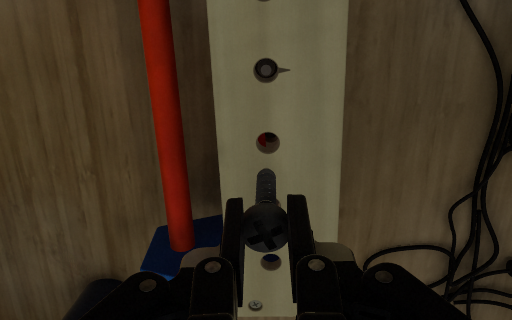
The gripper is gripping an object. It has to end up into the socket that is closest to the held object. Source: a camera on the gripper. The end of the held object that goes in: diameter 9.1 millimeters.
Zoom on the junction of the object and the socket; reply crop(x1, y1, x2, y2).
crop(210, 120, 320, 230)
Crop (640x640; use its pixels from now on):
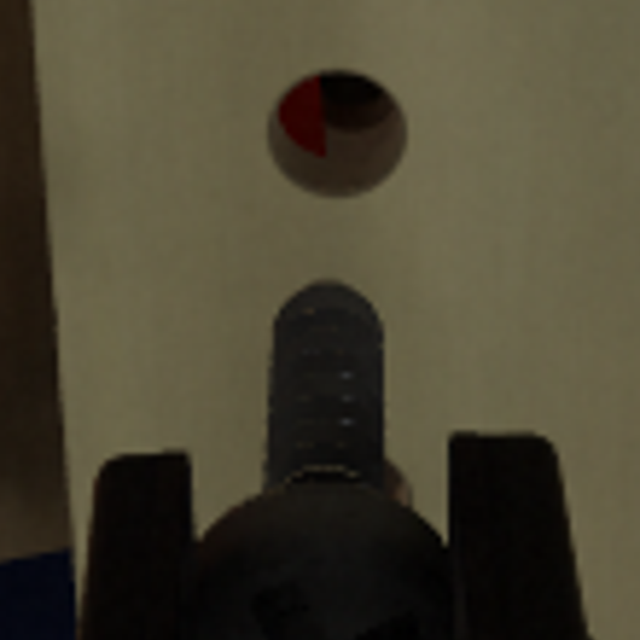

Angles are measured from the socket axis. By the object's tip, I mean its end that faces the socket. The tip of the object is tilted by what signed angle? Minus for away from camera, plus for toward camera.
+2.7°

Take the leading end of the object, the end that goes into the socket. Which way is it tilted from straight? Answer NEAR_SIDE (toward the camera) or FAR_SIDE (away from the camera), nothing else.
NEAR_SIDE

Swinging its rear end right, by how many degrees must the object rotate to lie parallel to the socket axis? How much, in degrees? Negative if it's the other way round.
-0.2

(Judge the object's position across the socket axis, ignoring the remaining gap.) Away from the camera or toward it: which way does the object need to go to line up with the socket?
toward

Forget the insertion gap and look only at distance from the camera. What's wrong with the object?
Too far from the camera.

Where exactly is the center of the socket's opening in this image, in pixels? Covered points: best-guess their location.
(337, 134)

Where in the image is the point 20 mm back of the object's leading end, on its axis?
(325, 433)

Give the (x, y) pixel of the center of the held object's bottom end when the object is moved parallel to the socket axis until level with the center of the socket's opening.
(332, 149)

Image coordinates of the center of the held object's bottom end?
(328, 307)

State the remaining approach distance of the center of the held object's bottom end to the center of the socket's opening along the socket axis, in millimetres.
34 mm

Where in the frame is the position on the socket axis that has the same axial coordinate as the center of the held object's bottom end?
(333, 290)

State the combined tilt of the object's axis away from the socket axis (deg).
2.7
